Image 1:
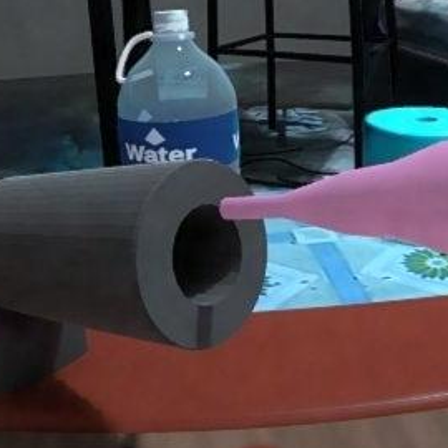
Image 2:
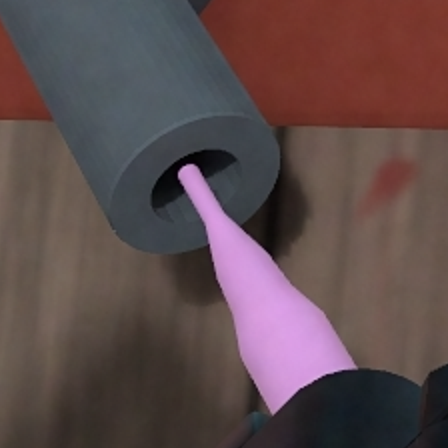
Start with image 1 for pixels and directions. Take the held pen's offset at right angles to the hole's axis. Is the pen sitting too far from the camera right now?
Yes
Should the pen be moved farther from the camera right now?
No
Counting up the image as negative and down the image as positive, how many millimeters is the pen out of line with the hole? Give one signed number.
-5.9 mm
